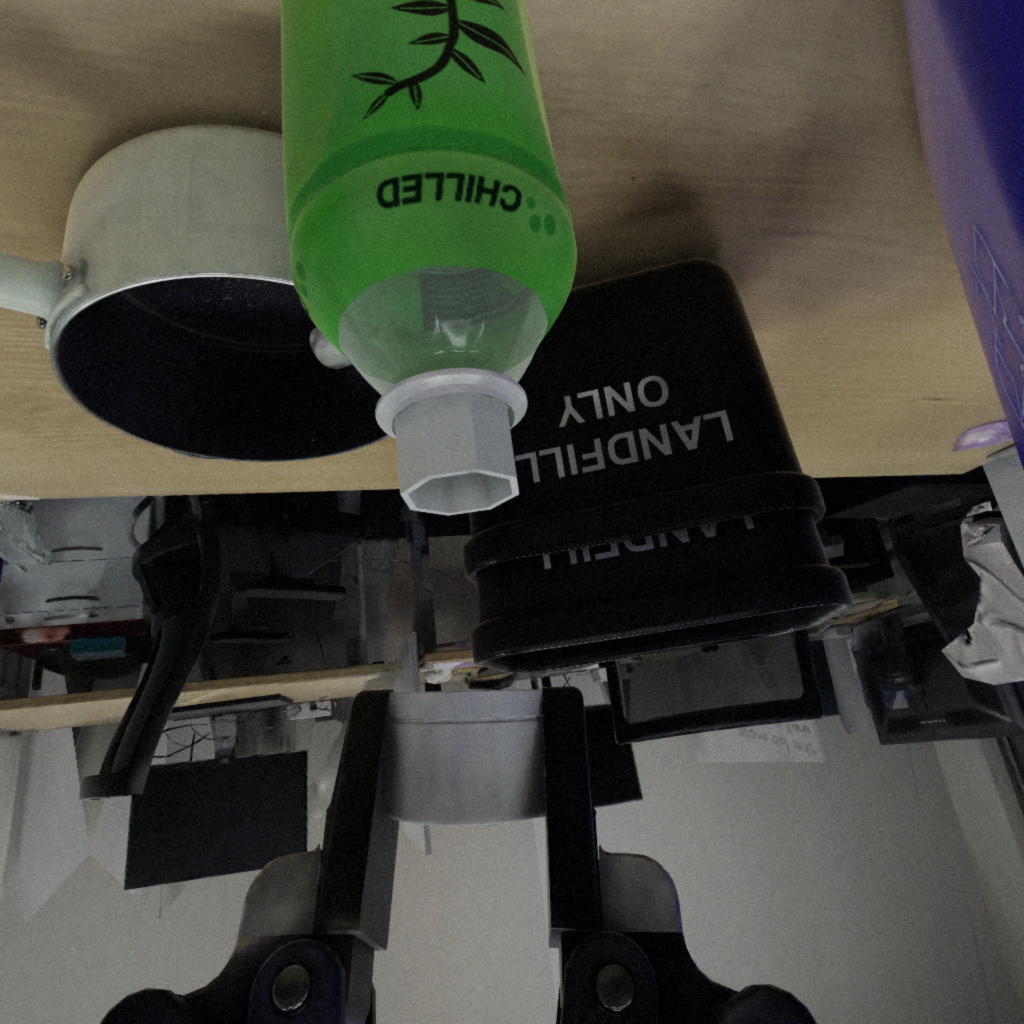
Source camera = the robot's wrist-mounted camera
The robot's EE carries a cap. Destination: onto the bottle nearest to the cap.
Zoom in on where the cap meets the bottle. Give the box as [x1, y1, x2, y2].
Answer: [190, 340, 730, 880]
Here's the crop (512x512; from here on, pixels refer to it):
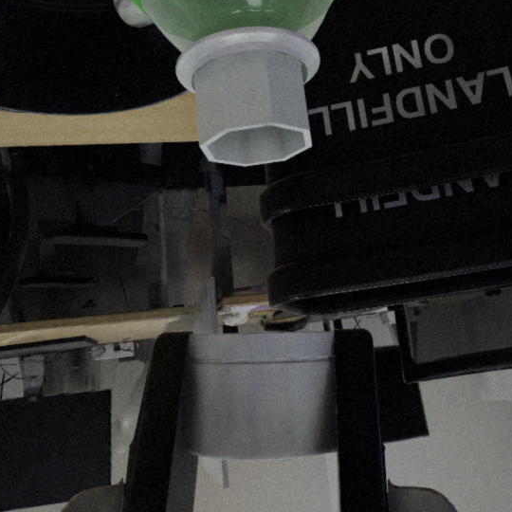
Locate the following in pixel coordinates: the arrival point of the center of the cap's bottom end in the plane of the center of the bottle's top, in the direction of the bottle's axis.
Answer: [246, 151]
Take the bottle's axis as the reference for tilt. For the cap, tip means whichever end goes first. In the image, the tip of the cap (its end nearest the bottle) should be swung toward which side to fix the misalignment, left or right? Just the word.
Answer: left
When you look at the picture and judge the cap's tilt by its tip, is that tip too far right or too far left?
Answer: The tip is too far right.
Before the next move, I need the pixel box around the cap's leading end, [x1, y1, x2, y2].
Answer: [188, 330, 339, 333]
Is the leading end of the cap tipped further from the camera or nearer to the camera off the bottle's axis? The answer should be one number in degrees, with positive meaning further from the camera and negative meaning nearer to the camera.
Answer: -4
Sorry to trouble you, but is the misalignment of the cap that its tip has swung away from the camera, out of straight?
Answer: No
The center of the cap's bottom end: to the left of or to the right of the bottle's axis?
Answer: Left
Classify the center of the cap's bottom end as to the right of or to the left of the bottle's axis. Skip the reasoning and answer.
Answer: Left
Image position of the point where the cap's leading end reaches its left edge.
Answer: [188, 333]
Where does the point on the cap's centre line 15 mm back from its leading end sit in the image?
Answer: [265, 413]
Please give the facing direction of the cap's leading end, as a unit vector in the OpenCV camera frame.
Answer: [-0.02, -0.96, 0.27]
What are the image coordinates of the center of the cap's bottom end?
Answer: [265, 332]
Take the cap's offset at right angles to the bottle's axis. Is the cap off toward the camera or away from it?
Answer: away
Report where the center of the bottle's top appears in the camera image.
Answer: [257, 146]
